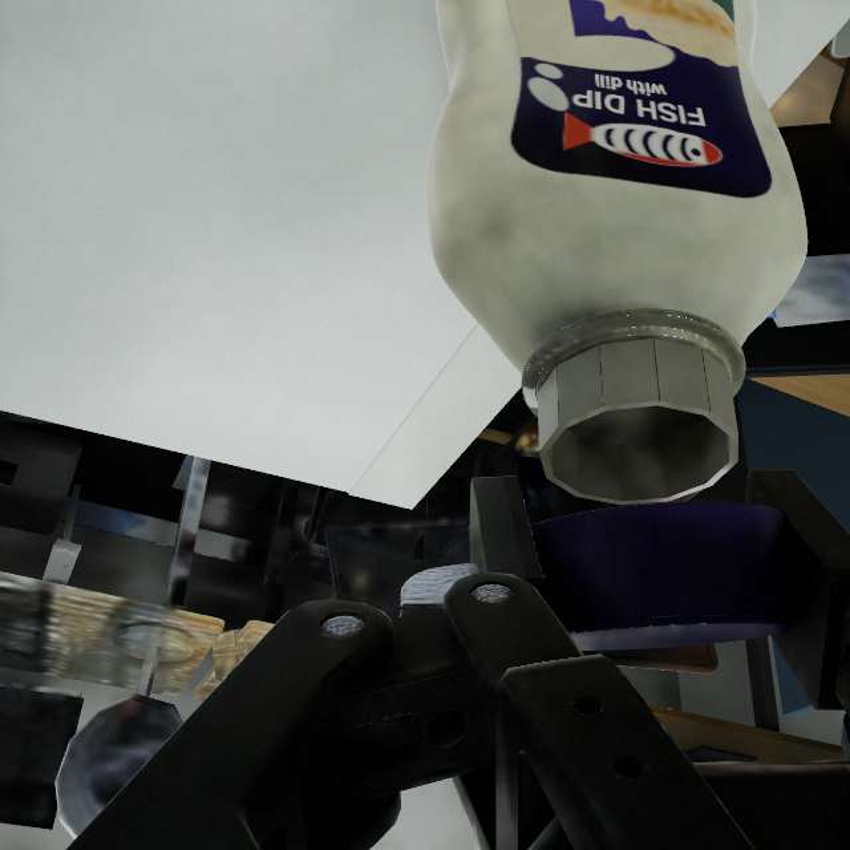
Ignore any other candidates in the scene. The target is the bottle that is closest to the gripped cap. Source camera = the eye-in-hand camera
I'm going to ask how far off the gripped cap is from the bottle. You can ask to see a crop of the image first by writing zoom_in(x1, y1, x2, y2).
zoom_in(350, 150, 850, 650)
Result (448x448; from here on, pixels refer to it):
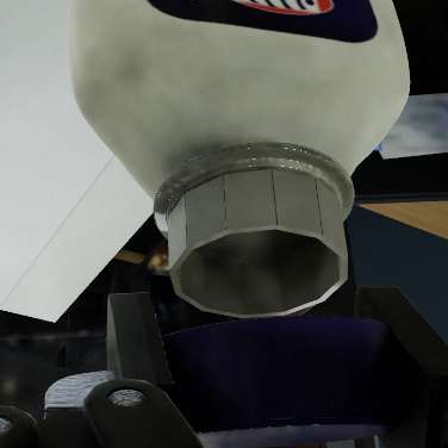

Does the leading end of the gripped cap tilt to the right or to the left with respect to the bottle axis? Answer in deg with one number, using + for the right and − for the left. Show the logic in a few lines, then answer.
Leading end at (263, 338)
10 mm back along its center line: (268, 397)
If it were straight, that would be at (267, 392)
The difference has a component of 0.7 px to the right
At about 6.07 px/mm, that's 0.7 / 6.07 = 0.1 mm
Its back end leans asin(0.1 / 10) = 1° that way, so its leading end points to the left
Final answer: -1

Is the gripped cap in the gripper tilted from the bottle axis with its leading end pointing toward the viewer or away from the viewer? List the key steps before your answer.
If it were straight, the gripped cap would be seen about 63° from end-on
It's seen about 79° from end-on
Its back end leans 79 - 63 = 16° away from the viewer, so its leading end points toward the viewer
Final answer: Toward

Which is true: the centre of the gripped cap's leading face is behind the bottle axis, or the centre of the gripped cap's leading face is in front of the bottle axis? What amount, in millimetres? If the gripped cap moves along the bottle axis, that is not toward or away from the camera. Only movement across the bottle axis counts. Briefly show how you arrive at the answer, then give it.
Leading end at (263, 338), bottle at (258, 275)
Gap along the axis ≈ 21.4 mm
Pushed straight on, it lands at (254, 236)
Its miss has a component of 39.4 px toward the viewer
Scale that way ≈ 2.77 px/mm
Offset = 39.4 / 2.77 = 14.2 mm
Final answer: 14.2 mm in front

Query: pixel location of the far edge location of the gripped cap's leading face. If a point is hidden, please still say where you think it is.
(264, 358)

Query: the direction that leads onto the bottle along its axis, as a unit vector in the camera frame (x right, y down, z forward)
[0.04, -0.84, 0.54]

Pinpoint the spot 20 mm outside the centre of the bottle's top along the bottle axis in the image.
(266, 367)

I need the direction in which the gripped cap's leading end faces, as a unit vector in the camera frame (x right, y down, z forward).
[-0.03, -0.96, 0.29]

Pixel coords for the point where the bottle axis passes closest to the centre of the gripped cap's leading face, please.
(266, 373)
